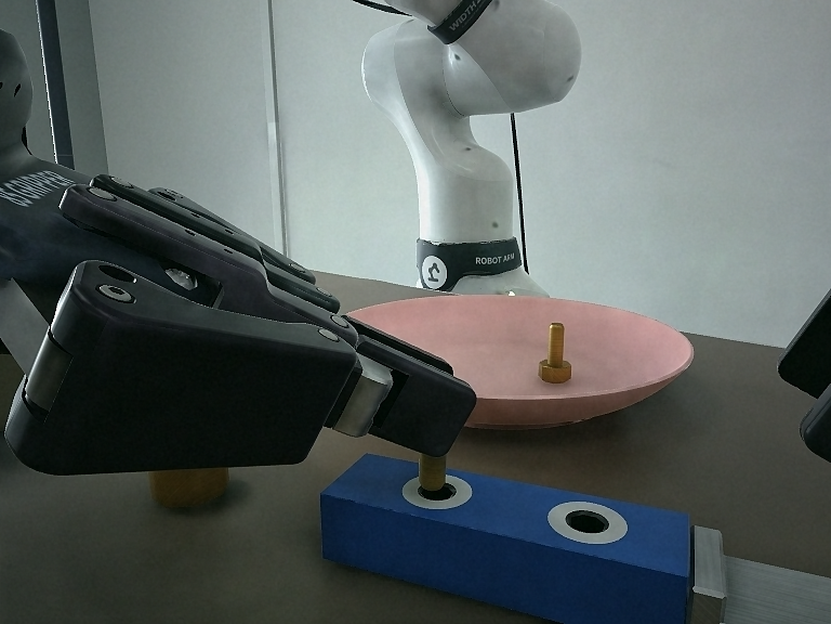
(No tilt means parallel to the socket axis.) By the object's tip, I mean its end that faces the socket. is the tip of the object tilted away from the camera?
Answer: yes

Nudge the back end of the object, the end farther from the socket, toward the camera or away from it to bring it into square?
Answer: Away from it

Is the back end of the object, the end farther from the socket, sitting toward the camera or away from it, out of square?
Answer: Toward the camera

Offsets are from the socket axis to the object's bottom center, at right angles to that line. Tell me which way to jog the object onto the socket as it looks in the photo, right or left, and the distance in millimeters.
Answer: Right, 1.6 millimeters

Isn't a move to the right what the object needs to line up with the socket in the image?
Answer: Yes

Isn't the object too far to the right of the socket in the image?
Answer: No
